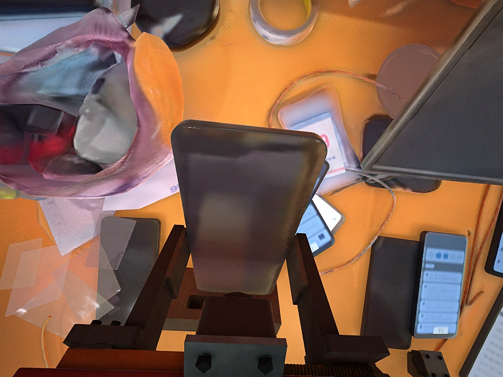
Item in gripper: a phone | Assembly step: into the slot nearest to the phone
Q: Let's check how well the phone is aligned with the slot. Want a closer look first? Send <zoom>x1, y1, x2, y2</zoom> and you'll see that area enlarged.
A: <zoom>80, 50, 390, 360</zoom>
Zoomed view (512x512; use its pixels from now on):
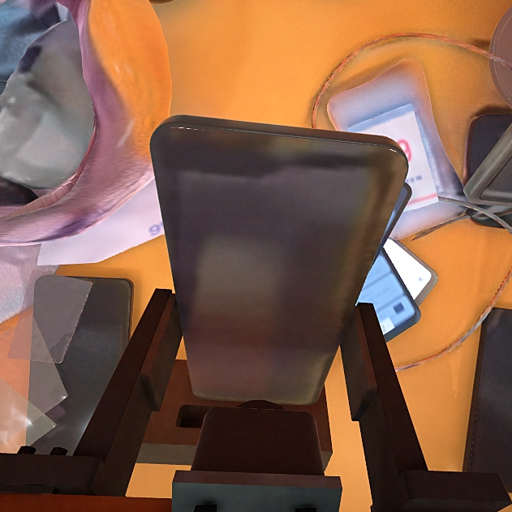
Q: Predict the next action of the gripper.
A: Tilt the phone's rear end 6.4° away from the camera, pivoting on its leading end. Move the phone 8.8 mm left. Then push it straight in.
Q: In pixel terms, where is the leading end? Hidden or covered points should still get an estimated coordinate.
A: (255, 395)
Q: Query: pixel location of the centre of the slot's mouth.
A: (239, 418)
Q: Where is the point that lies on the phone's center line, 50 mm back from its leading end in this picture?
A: (260, 353)
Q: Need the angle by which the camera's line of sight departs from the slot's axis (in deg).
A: 26.0°
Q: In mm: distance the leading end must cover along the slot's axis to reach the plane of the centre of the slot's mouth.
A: 24.9 mm
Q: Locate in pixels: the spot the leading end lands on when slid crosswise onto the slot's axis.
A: (241, 397)
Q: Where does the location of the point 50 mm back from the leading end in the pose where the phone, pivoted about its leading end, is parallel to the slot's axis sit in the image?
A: (261, 344)
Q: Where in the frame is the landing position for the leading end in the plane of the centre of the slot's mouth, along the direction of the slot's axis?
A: (253, 416)
